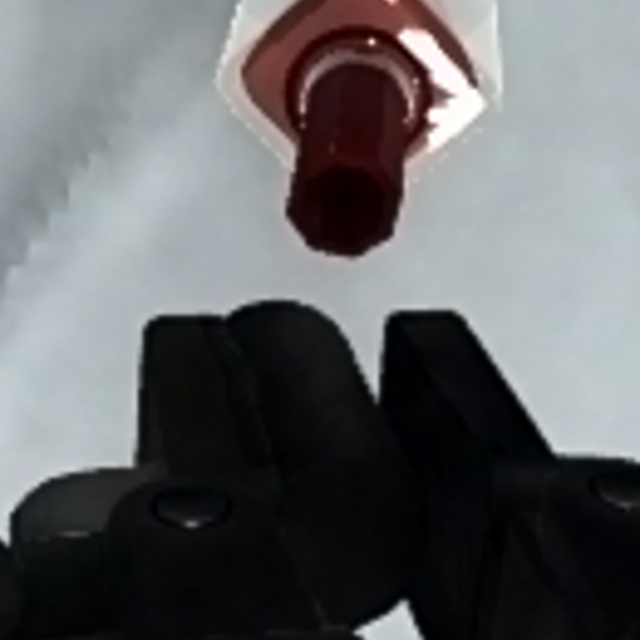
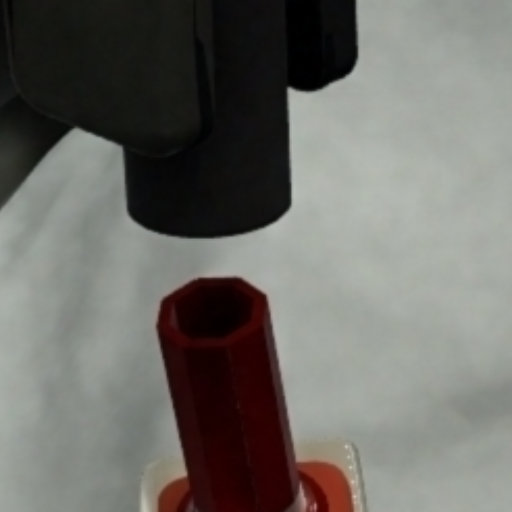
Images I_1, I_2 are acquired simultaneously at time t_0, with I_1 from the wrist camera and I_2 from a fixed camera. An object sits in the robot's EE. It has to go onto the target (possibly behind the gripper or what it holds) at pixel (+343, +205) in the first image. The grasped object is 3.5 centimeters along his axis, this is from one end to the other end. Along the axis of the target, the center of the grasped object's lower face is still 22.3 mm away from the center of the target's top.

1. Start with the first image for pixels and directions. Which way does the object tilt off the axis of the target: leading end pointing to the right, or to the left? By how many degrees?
Left, 14 degrees

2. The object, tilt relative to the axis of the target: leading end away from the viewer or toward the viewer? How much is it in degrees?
Away, 7 degrees

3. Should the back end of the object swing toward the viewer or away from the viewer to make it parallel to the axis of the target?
Away

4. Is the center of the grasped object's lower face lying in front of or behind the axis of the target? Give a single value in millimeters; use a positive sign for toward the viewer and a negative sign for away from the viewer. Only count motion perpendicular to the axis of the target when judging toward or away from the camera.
-9.3

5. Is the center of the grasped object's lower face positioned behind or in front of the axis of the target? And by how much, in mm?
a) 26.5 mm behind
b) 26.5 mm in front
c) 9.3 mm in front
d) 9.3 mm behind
d

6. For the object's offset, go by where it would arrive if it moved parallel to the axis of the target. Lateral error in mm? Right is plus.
-4.5 mm

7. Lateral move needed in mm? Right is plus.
4.5 mm

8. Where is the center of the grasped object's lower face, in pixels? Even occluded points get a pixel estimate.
(270, 377)

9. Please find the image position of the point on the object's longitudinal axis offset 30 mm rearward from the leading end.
(325, 524)

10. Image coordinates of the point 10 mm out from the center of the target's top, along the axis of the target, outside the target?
(337, 246)

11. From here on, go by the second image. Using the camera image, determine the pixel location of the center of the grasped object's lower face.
(208, 206)

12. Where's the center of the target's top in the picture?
(211, 311)

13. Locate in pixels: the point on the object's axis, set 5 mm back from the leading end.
(206, 161)

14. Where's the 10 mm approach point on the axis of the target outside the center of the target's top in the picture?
(198, 242)

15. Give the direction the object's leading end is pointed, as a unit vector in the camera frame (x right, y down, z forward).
[0.10, 0.91, 0.40]

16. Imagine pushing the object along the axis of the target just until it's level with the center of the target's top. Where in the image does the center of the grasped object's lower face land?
(239, 367)

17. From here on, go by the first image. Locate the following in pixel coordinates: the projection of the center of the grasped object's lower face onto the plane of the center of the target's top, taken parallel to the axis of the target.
(289, 276)

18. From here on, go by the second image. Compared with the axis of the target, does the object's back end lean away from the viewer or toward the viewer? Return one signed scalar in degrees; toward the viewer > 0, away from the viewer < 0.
-14

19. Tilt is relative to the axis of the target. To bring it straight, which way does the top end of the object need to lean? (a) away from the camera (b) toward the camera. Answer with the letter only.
b
